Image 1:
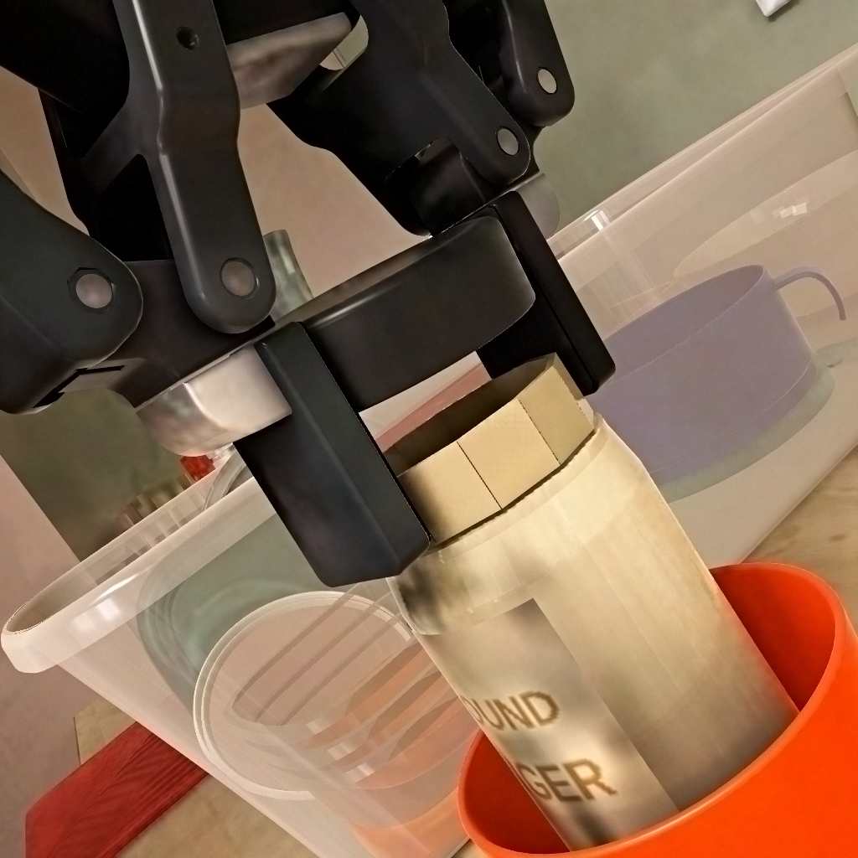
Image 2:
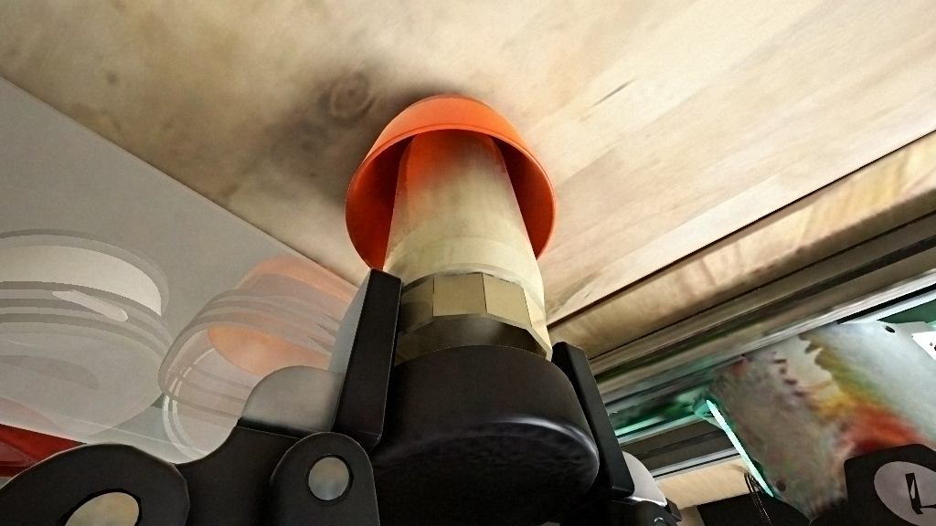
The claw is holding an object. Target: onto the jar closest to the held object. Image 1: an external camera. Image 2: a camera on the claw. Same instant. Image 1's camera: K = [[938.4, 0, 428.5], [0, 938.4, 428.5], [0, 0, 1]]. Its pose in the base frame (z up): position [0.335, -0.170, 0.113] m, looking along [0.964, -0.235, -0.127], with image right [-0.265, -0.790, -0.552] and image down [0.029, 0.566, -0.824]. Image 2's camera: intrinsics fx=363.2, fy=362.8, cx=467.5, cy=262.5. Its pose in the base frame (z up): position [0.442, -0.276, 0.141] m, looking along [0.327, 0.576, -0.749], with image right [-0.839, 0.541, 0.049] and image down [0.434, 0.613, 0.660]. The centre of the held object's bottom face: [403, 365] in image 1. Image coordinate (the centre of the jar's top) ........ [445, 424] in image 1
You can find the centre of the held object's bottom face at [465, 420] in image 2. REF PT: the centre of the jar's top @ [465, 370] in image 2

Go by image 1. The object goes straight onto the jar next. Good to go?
No. Tilt the object's back end 5° to the left and 5° further from the camera, pivoting on its leading end. Then guide it straight on.
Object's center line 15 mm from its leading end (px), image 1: [359, 283]
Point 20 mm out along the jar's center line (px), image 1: [377, 323]
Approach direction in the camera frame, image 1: [0.55, 0.82, 0.13]
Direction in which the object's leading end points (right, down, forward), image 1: [0.47, 0.86, 0.21]
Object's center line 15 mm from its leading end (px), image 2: [473, 494]
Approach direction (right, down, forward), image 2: [-0.05, -0.66, 0.75]
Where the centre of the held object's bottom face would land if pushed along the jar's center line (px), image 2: [463, 372]
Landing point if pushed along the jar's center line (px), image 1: [443, 425]
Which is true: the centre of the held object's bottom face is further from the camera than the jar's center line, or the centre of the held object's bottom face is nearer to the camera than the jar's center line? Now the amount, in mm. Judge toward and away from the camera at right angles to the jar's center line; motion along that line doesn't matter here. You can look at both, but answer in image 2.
Further, 0.5 mm
